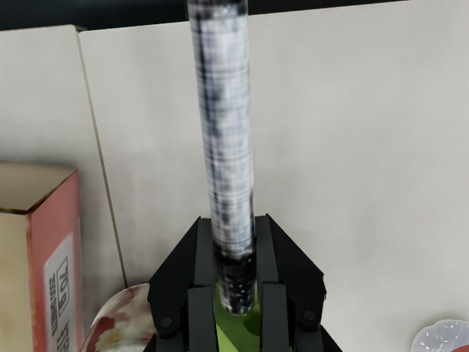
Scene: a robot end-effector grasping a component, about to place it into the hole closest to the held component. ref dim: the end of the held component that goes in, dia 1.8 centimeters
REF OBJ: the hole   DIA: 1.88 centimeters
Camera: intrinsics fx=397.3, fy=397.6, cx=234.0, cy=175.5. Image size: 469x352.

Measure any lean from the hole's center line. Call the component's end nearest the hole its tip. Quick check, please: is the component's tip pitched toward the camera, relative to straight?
No

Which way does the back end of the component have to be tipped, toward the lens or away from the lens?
Away from the lens

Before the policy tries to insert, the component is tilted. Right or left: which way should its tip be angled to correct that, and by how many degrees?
Left, 8 degrees

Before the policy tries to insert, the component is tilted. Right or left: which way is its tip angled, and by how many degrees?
Right, 8 degrees

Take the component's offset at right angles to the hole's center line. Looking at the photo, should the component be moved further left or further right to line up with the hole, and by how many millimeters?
Further right, 12.0 mm
